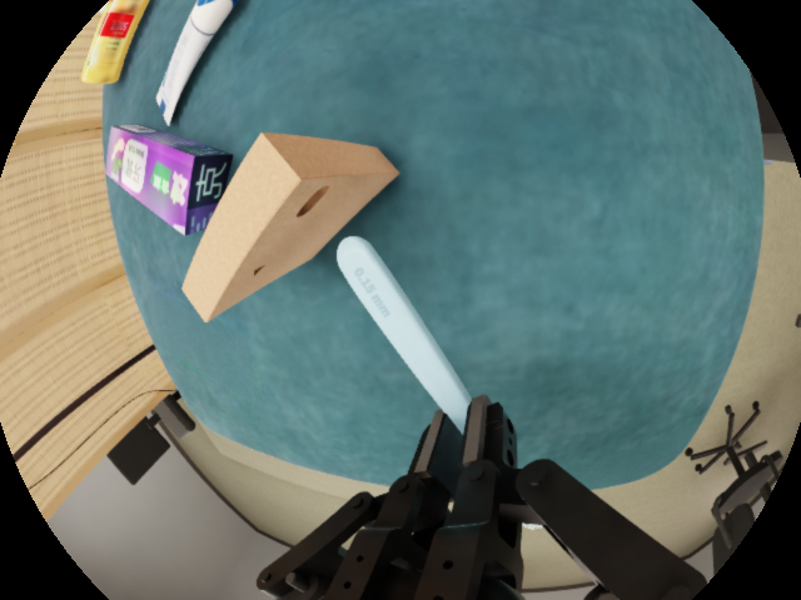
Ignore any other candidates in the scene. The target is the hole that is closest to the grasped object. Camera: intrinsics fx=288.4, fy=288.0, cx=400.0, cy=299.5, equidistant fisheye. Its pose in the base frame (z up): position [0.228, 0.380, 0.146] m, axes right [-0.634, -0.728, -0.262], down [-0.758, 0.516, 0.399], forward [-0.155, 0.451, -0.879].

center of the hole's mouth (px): [312, 201]
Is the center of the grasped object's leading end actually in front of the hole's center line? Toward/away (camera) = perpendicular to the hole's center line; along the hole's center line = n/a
no
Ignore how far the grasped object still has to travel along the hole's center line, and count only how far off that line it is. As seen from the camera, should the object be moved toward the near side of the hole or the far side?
near
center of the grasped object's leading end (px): [344, 239]
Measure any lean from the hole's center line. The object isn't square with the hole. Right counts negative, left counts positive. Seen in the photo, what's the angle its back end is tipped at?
7°
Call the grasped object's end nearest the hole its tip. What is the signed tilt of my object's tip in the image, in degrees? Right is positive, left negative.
7°
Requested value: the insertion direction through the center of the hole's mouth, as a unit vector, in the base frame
[1.00, 0.00, 0.00]
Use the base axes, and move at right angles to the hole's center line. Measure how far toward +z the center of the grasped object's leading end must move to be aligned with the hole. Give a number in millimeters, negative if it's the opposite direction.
+6.4
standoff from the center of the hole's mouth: 16.4 mm
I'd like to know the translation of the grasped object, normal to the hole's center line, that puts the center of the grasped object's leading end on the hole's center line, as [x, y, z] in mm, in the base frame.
[0.0, -3.2, 6.4]
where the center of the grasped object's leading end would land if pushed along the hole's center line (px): [316, 205]
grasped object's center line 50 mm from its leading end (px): [417, 351]
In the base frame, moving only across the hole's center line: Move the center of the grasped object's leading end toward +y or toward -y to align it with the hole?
-y
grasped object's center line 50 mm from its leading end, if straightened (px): [430, 341]
